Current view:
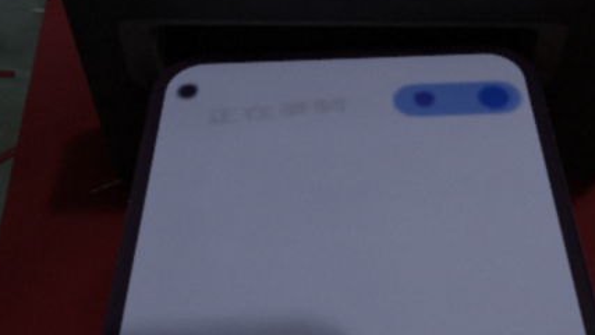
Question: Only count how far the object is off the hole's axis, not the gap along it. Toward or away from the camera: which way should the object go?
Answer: Toward the camera

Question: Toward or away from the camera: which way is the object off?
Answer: Away from the camera

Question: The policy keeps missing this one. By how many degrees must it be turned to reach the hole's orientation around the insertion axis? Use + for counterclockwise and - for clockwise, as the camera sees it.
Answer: -3.5°

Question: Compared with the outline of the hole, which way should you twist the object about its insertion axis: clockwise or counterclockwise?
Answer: Twist it clockwise.
